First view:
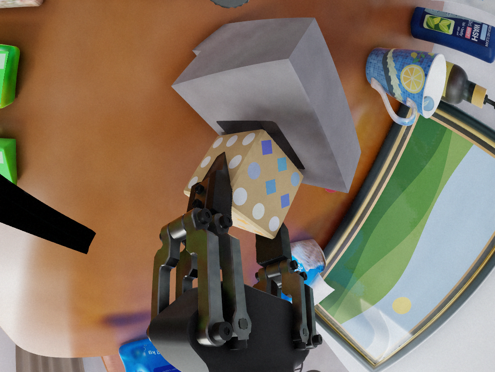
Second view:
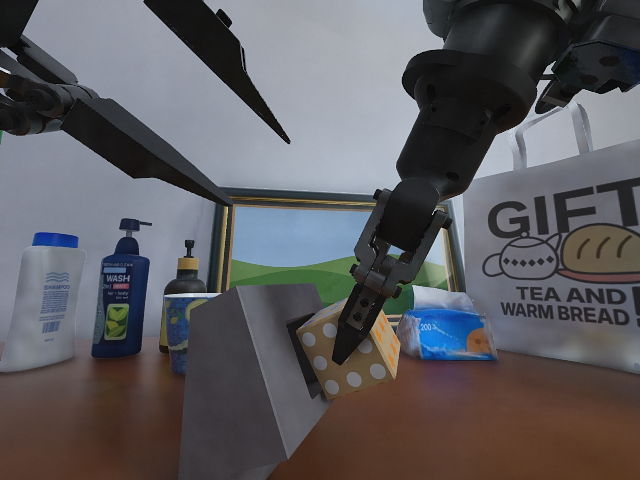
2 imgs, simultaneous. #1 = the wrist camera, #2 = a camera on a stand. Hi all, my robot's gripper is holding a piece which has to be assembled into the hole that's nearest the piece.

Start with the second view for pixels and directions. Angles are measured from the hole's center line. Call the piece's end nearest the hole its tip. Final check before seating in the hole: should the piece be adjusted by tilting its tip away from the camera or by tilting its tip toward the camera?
It should be adjusted by tilting its tip 3° toward the camera.
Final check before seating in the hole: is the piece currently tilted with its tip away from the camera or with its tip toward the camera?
It is tilted with its tip 3° away from the camera.
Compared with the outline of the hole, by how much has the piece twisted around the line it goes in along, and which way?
Anticlockwise, 10°.
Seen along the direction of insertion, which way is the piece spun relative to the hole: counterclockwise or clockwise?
It's spun counterclockwise.
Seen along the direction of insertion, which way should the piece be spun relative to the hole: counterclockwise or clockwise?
It should be spun clockwise.
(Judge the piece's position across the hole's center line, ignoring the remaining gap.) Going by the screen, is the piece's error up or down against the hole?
The error is down on the screen.
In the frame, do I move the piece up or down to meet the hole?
up
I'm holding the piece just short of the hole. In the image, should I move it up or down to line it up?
up
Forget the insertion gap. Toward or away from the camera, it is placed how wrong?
Too far away from the camera
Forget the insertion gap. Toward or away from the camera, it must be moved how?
Toward the camera
